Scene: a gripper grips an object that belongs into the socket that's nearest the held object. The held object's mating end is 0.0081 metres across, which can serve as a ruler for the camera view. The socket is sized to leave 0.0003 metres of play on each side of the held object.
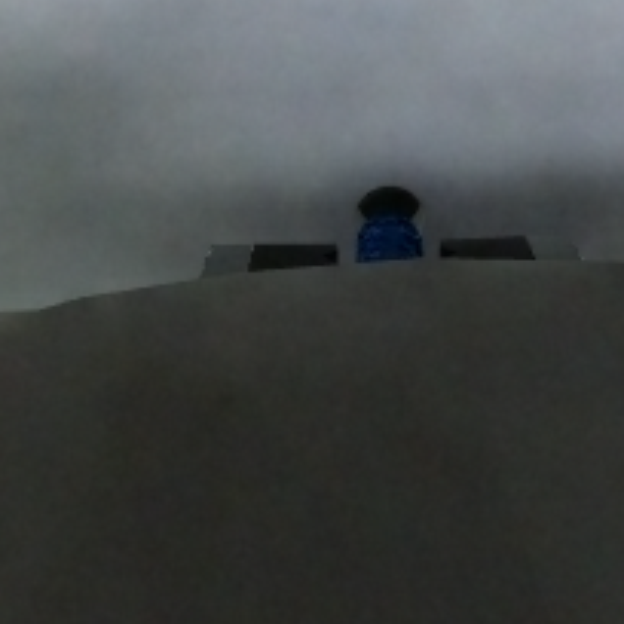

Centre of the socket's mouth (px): (389, 220)
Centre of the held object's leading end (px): (389, 242)
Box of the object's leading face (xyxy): [356, 212, 422, 271]
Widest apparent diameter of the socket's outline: 70 px
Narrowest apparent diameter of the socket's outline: 66 px
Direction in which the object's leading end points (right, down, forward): [0.11, -0.43, 0.90]
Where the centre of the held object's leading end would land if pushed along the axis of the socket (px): (389, 234)
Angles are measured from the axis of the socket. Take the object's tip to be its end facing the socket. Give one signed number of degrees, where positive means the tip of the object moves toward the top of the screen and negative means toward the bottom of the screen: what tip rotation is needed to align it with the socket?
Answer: -11
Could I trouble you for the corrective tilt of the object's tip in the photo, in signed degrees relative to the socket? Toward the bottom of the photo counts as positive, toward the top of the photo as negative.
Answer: +11°
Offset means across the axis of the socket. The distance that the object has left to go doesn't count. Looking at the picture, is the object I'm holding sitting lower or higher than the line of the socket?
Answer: lower
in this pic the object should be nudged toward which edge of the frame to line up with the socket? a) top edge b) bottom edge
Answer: a
